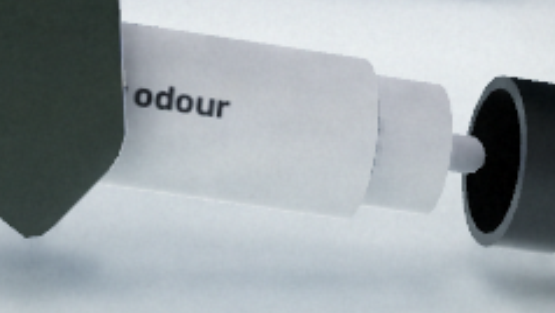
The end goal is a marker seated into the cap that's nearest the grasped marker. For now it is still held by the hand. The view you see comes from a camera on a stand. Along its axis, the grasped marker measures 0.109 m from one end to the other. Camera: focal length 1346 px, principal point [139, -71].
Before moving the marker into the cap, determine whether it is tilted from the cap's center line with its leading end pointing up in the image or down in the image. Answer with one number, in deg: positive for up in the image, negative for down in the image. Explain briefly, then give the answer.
Leading end at [484, 157]
30 mm back along its center line: [182, 112]
If it were straight, that would be at [182, 111]
The difference has a component of 0.8 px down in the image
At about 10.58 px/mm, that's 0.8 / 10.58 = 0.1 mm
Its back end leans asin(0.1 / 30) = 0° that way
Final answer: 0

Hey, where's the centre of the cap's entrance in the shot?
[492, 160]

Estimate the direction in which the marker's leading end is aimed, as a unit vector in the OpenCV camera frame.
[0.98, 0.16, 0.10]

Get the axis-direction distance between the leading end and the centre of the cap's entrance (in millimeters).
0.7

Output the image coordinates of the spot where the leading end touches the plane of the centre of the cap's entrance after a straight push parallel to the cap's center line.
[490, 158]
